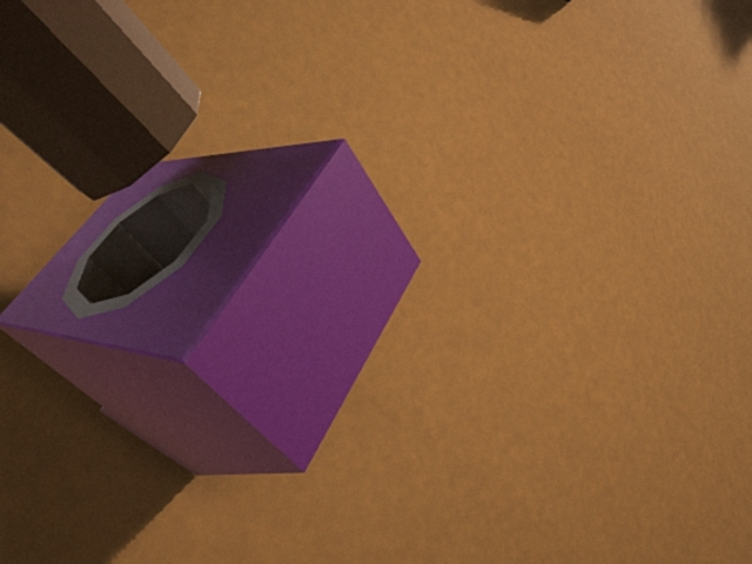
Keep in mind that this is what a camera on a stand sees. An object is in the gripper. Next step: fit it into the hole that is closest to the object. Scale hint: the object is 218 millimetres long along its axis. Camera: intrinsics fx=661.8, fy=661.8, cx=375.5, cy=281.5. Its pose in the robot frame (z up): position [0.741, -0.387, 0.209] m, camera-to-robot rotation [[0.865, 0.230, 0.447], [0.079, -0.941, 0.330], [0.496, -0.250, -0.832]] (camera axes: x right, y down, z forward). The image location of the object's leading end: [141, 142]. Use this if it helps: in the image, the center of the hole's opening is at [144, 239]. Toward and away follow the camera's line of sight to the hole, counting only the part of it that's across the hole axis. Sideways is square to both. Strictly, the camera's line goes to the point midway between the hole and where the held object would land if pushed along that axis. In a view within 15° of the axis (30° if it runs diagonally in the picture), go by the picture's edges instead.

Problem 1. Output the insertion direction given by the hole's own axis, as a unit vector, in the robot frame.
[0.82, -0.38, -0.44]
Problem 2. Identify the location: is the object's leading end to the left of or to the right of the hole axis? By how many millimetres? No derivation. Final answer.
14.2 mm right
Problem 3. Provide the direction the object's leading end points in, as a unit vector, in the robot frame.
[0.85, -0.31, -0.43]
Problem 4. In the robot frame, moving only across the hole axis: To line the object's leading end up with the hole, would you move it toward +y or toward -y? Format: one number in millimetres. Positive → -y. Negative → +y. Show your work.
Move to the right ≈ -14.2 mm, along [0.55, 0.74, 0.39]
Move further from the camera ≈ -7.8 mm, along [-0.17, 0.56, -0.81]
y: -14.2 × 0.74 + -7.8 × 0.56 = -14.9 mm
=> 14.9
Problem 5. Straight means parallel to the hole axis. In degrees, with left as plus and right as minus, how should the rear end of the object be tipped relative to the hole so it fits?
-4°
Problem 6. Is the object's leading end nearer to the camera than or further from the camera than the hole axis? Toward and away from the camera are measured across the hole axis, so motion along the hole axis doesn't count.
further
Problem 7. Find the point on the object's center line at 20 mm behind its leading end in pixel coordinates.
[71, 73]
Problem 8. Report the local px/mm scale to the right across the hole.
4.5
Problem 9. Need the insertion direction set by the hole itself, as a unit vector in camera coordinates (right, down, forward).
[0.46, 0.65, 0.60]
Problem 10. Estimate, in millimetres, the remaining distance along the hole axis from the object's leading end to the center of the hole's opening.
14.9 mm
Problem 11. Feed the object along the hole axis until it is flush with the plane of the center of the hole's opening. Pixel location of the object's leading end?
[183, 191]
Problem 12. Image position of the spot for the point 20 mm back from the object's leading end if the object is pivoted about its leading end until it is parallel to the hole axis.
[77, 68]
